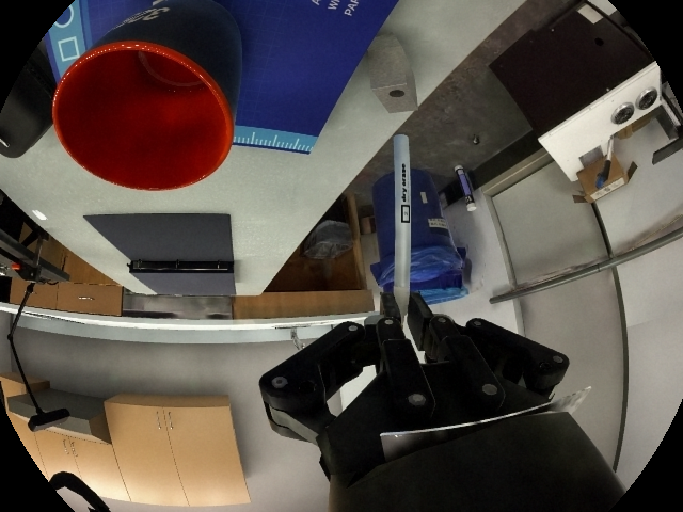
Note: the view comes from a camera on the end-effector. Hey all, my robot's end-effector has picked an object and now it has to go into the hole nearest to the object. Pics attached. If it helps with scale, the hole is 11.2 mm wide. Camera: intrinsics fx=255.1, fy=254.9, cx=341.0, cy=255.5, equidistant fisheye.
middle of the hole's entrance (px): [396, 93]
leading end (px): [400, 137]
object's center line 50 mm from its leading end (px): [402, 208]
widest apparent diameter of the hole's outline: 16 px
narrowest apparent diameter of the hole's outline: 7 px
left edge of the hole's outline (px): [388, 94]
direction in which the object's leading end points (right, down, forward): [0.01, -1.00, -0.05]
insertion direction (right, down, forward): [-0.02, -0.99, -0.12]
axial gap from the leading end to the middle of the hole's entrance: 33.7 mm
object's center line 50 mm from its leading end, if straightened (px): [403, 209]
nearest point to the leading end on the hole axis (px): [400, 136]
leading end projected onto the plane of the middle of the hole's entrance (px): [397, 94]
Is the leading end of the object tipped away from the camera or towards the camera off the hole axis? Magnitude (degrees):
away, 5 degrees
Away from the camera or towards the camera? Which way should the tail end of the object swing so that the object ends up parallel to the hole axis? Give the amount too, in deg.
away, 5 degrees
